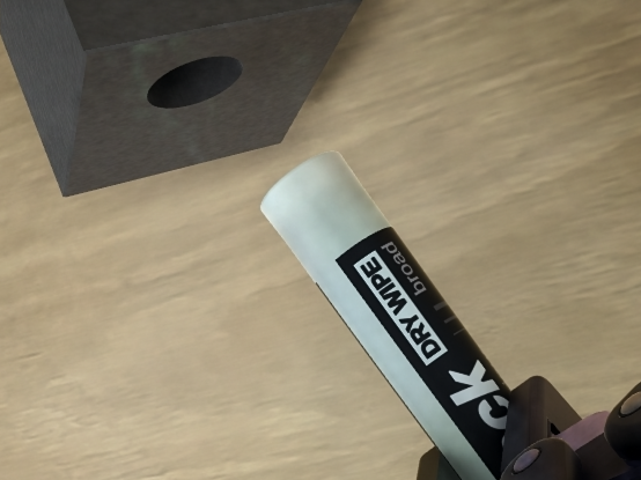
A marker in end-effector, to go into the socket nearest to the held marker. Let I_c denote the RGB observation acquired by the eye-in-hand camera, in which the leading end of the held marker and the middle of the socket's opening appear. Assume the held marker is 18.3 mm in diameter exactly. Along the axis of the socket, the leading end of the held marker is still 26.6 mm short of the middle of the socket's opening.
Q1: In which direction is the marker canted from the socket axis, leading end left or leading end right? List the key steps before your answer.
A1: Leading end at (299, 180)
50 mm back along its center line: (456, 395)
If it were straight, that would be at (401, 426)
The difference has a component of 62.4 px right
At about 5.46 px/mm, that's 62.4 / 5.46 = 11.4 mm
Its tail end leans asin(11.4 / 50) = 13° that way, so its leading end points left
=> Left

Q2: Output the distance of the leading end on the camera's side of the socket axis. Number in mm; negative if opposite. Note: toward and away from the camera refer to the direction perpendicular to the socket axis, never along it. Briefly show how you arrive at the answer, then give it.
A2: Leading end at (299, 180), socket at (195, 83)
Gap along the axis ≈ 26.6 mm
Pushed straight in, it lands at (247, 55)
Its miss has a component of 7.2 px toward the camera
Scale that way ≈ 2.16 px/mm
Offset = 7.2 / 2.16 = 3.3 mm
=> 3.3

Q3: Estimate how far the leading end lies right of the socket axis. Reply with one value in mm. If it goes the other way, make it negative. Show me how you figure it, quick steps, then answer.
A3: Leading end at (299, 180), socket at (195, 83)
Gap along the axis ≈ 26.6 mm
Pushed straight in, it lands at (247, 55)
Its miss has a component of 58.6 px right
Scale that way ≈ 5.22 px/mm
Offset = 58.6 / 5.22 = 11.2 mm
=> 11.2
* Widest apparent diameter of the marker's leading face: 97 px
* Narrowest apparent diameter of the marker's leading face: 27 px
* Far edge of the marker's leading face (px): (303, 193)
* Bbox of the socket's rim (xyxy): [147, 56, 242, 108]
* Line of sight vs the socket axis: 67 degrees
